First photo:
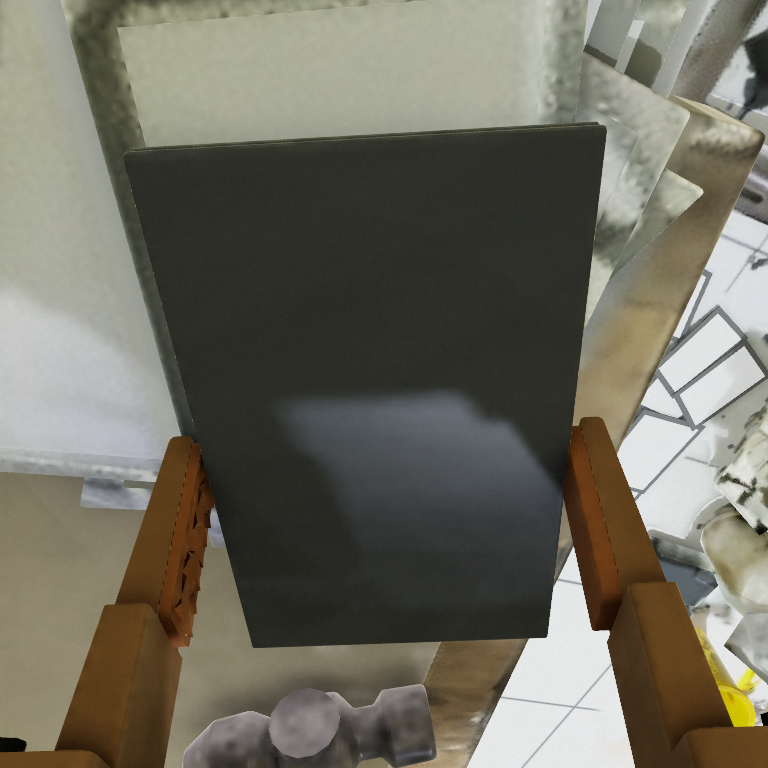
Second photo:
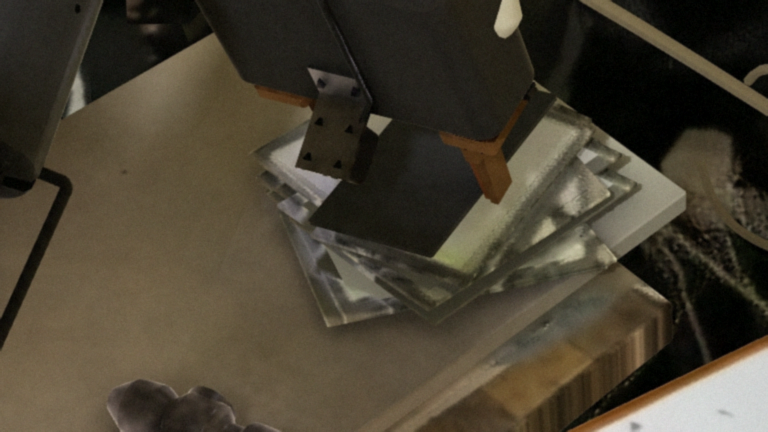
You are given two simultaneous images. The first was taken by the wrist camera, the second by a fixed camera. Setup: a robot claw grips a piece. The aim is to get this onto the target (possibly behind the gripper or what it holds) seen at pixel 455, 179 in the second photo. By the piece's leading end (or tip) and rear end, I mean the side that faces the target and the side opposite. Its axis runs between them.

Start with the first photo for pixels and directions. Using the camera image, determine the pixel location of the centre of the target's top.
(363, 306)

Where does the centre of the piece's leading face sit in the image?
(385, 443)

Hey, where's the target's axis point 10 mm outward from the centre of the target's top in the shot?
(369, 331)

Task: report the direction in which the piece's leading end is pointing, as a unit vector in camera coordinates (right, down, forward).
[0.00, -0.59, 0.81]

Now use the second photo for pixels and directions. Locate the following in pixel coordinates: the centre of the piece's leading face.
(434, 161)

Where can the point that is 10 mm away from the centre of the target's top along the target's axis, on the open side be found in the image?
(453, 163)

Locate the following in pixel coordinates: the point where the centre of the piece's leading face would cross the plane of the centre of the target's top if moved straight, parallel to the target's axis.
(438, 199)

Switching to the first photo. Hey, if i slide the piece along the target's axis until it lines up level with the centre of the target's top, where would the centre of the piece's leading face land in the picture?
(369, 370)

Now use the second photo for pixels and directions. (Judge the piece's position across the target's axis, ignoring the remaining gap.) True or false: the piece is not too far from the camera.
True

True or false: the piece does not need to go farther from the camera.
False

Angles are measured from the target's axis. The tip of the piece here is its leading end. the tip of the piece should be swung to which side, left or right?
left

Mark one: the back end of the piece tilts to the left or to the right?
left

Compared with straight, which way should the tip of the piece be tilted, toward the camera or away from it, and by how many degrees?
Away from the camera, 3°

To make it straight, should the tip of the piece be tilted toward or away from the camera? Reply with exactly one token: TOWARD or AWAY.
AWAY
